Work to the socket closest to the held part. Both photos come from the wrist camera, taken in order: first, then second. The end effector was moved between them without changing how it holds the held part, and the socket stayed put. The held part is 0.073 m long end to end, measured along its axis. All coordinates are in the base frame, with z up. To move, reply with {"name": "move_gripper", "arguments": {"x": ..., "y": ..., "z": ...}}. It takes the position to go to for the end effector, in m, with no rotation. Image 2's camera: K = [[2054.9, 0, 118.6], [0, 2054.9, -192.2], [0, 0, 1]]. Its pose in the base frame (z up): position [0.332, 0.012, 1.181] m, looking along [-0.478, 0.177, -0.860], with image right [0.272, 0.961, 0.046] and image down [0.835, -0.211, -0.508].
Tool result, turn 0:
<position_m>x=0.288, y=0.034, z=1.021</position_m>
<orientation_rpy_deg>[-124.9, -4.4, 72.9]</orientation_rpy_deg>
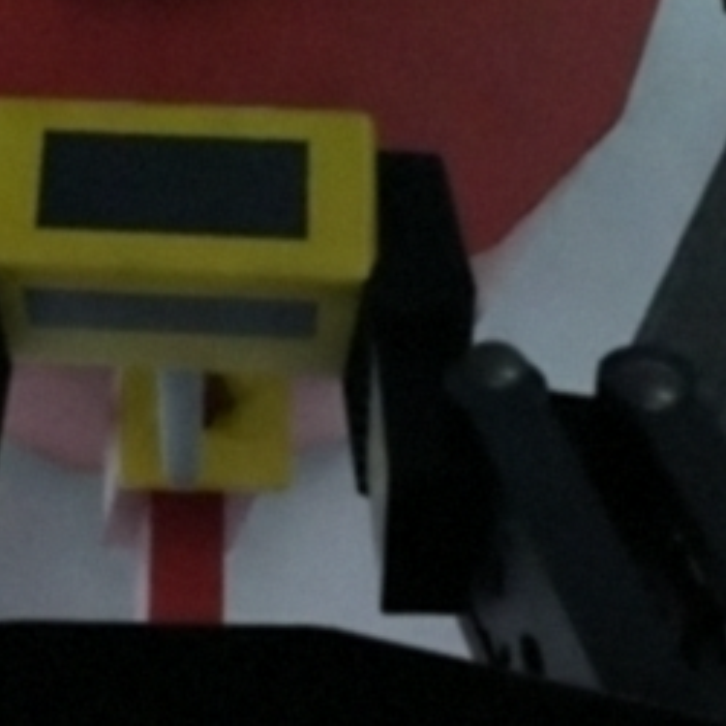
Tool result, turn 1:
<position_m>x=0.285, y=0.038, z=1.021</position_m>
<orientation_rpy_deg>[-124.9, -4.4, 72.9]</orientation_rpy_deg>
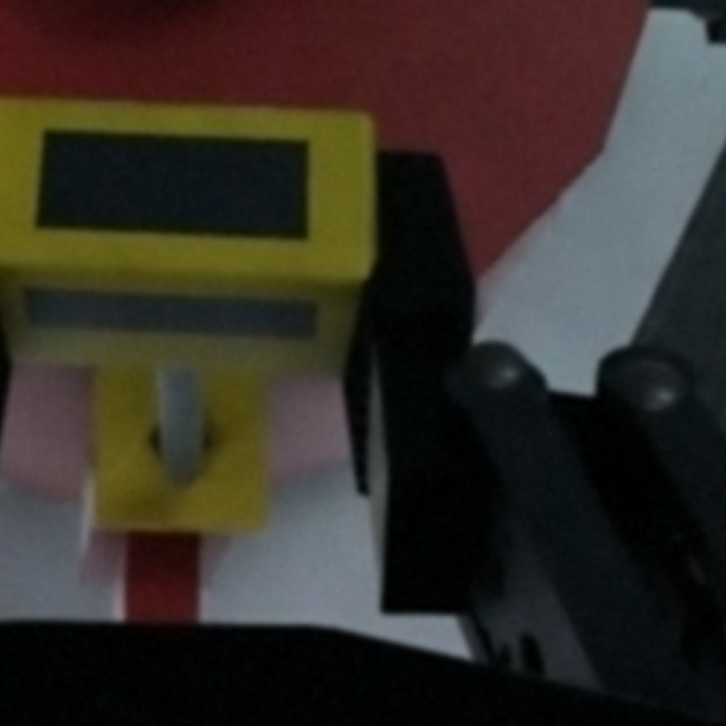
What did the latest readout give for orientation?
[-124.9, -4.4, 72.9]
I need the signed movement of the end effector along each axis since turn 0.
x=-0.003, y=0.004, z=0.000
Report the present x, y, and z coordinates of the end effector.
x=0.285, y=0.038, z=1.021
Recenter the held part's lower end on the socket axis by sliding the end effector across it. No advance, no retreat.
{"name": "move_gripper", "arguments": {"x": 0.280, "y": 0.039, "z": 1.021}}
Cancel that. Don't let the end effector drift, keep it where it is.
{"name": "move_gripper", "arguments": {"x": 0.285, "y": 0.038, "z": 1.021}}
